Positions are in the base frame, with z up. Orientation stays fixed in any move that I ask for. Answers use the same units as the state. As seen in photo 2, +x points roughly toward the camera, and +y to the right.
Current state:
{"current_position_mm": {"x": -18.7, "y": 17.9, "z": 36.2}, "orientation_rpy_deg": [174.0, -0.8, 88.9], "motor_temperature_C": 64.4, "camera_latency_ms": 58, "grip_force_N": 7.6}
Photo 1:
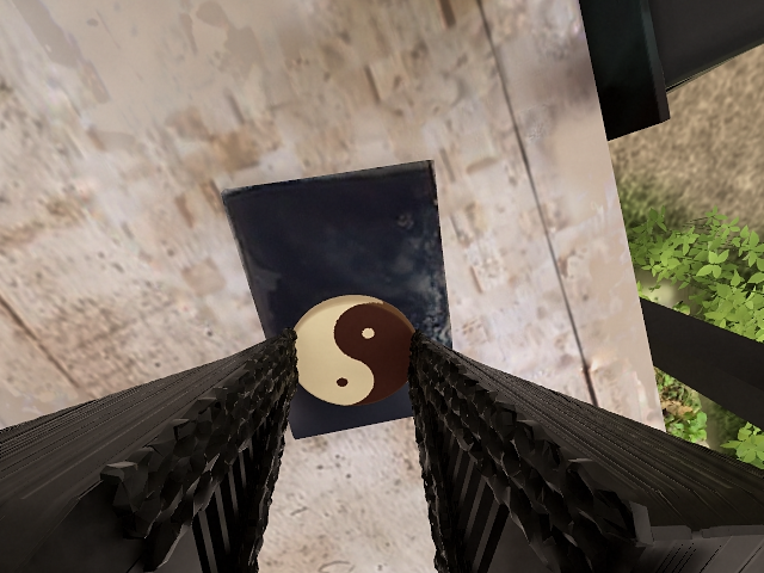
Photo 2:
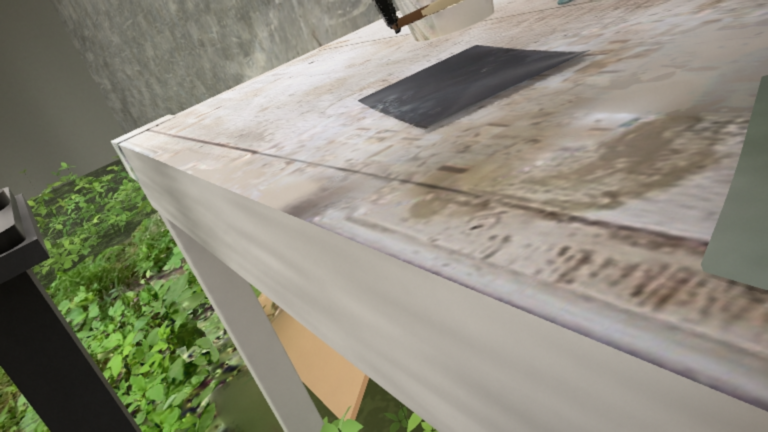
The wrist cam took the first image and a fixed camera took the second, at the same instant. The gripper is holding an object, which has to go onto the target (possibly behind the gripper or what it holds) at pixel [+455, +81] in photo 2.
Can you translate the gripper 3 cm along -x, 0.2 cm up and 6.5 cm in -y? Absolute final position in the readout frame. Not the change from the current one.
{"x": -48.7, "y": -47.1, "z": 38.2}

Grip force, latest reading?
7.6 N
